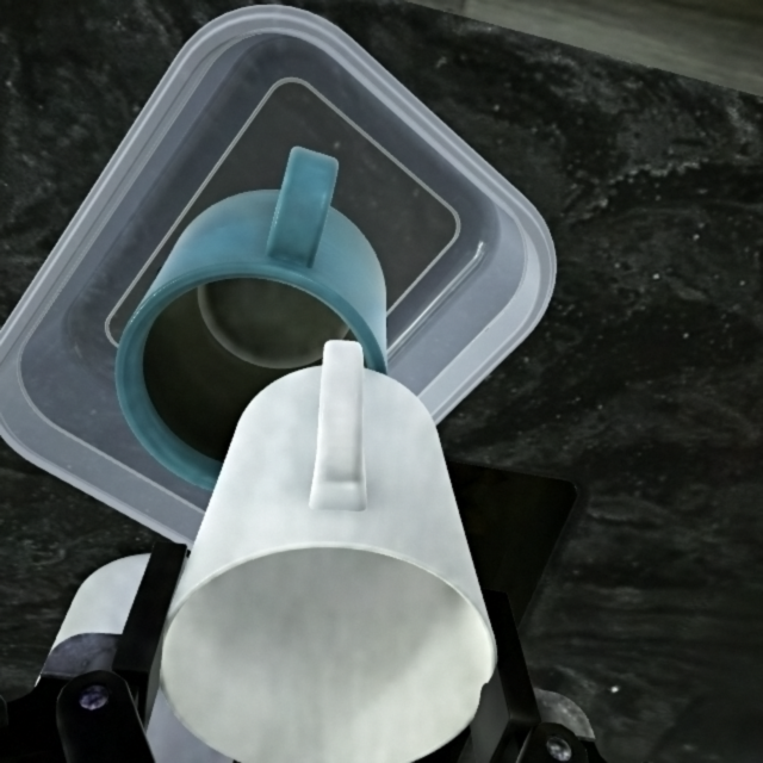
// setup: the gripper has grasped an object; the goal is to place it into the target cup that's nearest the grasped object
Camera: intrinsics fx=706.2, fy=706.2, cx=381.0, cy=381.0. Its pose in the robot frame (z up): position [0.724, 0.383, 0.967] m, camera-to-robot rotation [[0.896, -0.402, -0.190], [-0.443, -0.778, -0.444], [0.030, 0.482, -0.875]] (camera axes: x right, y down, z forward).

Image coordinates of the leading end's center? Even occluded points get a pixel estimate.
[337, 455]
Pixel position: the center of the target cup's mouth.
[252, 393]
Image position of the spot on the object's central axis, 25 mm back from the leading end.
[335, 504]
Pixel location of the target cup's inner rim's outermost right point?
[375, 409]
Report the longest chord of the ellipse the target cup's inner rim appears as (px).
253
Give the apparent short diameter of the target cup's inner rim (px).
213
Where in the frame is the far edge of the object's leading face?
[323, 534]
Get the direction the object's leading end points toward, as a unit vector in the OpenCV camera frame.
[-0.03, -0.47, 0.88]
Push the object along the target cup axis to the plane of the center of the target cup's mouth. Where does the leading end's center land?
[337, 453]
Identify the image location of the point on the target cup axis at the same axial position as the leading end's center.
[252, 395]
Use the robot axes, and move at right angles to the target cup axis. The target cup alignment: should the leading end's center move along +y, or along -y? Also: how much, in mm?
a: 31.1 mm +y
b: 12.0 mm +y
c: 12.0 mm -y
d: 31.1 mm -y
a
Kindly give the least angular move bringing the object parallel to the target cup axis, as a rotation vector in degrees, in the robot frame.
[1, 0, 0]
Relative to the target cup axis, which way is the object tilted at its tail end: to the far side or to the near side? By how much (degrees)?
1° to the near side
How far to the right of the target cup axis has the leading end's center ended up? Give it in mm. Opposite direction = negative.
28.3
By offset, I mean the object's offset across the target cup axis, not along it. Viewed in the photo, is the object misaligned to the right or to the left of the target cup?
Right
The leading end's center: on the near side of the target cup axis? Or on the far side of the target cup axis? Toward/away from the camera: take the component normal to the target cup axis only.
Far side
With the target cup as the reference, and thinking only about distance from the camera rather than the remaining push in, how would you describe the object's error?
Further from the camera than the target
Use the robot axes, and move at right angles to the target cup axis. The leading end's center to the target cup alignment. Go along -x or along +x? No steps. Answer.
-x
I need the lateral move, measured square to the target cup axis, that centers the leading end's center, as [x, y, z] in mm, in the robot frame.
[-12.2, 31.1, 0.0]
